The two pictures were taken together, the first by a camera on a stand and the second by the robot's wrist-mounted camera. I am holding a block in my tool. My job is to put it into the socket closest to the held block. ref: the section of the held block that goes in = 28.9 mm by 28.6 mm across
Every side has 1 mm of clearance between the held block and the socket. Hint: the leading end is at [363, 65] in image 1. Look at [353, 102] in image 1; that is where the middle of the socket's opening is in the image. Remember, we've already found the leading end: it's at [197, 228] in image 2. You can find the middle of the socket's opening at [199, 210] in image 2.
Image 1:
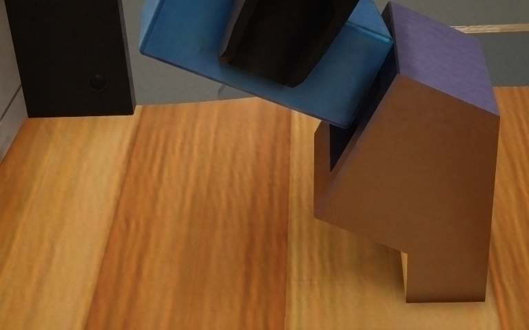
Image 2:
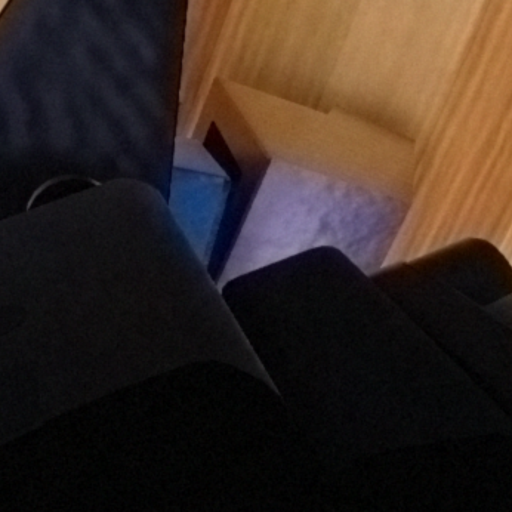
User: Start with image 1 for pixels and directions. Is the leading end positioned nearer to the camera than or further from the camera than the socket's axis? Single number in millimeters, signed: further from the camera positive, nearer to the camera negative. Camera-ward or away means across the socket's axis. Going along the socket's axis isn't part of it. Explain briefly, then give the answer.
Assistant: Image 1: leading end at [363, 65], socket at [353, 102]
Image 2: leading end at [197, 228], socket at [199, 210]
Let g be the gap along the axis, d the offset away from image 1's camera, and s the offset downward in image 1
s ≈ -10.7 mm
In image 1 it looks 1.5 mm out along the axis: 0.97 g + 0.25 d = 1.5
In image 2 it looks 3.4 mm across the axis (down is positive): -1.0 d + 0.07 s = 3.4
Solving: g = 2.6 mm, d = -4.1 mm
Answer: -4.1
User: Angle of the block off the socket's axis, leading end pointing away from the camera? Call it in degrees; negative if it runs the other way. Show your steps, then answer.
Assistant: Leading end at [363, 65]
30 mm back along its center line: [265, 27]
If it were straight, that would be at [265, 23]
The difference has a component of 1.3 px nearer to the camera
At about 0.54 px/mm, that's 1.3 / 0.54 = 2.4 mm
Its back end leans asin(2.4 / 30) = 5° that way, so its leading end points further from the camera
Answer: 5
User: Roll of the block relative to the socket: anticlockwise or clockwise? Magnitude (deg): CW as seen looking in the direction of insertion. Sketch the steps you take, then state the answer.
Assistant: Across its leading end, its midline runs from [341, 108] to [387, 20]
Matched to the socket, that would run from [340, 105] to [388, 23]
So it's rolled about 7° anticlockwise
Answer: Anticlockwise, 7°
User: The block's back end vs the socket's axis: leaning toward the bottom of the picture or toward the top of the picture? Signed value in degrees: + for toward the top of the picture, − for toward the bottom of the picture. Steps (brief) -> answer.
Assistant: Leading end at [363, 65]
30 mm back along its center line: [265, 27]
If it were straight, that would be at [265, 23]
The difference has a component of 3.3 px toward the bottom of the picture
At about 3.71 px/mm, that's 3.3 / 3.71 = 0.9 mm
Its back end leans asin(0.9 / 30) = 2° that way, so its leading end points toward the top of the picture
Answer: -2
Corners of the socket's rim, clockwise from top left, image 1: [376, 34], [381, 86], [330, 173], [329, 117]
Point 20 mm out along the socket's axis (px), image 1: [289, 76]
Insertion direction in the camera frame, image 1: [0.91, 0.36, 0.19]
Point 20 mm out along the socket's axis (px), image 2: [106, 184]
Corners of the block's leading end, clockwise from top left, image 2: [201, 139], [236, 179], [193, 328], [167, 267]
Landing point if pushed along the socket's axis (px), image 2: [210, 232]
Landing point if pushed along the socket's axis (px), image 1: [372, 69]
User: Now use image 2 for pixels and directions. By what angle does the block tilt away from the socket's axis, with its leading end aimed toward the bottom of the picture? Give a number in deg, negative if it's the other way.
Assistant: -5
